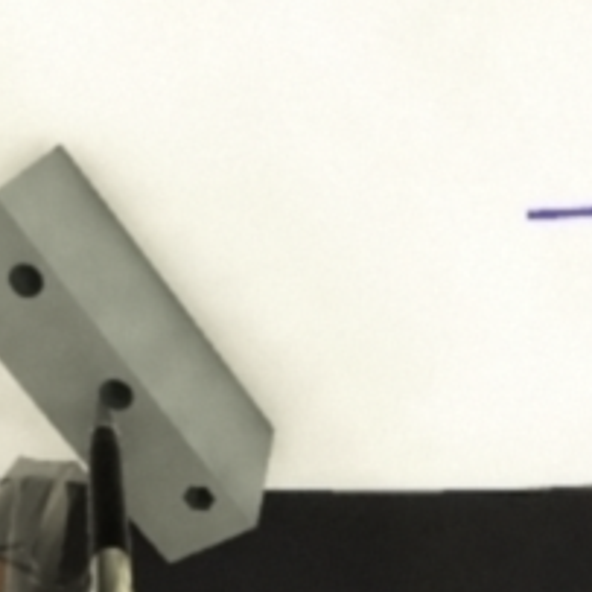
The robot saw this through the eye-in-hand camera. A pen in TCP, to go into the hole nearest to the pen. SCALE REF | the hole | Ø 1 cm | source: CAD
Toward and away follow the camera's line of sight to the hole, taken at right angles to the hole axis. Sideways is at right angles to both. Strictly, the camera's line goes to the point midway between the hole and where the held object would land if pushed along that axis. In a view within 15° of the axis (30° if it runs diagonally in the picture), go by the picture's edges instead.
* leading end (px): (102, 398)
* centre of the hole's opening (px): (115, 394)
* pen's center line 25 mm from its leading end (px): (104, 448)
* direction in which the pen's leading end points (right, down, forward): [-0.05, -0.40, 0.91]
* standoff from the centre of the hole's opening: 2.6 mm
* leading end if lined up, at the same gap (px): (113, 399)
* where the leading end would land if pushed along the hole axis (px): (104, 393)

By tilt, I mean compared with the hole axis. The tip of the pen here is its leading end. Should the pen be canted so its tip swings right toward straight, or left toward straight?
Right

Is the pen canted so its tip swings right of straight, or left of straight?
Left

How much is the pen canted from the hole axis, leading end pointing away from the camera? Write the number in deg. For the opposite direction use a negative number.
+8

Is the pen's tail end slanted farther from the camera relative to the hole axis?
no

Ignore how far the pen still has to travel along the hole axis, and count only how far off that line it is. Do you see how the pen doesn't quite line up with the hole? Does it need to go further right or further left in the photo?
It needs to go further right.

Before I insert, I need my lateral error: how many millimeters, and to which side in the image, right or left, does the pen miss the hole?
3.0 mm, left
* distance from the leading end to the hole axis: 3.2 mm
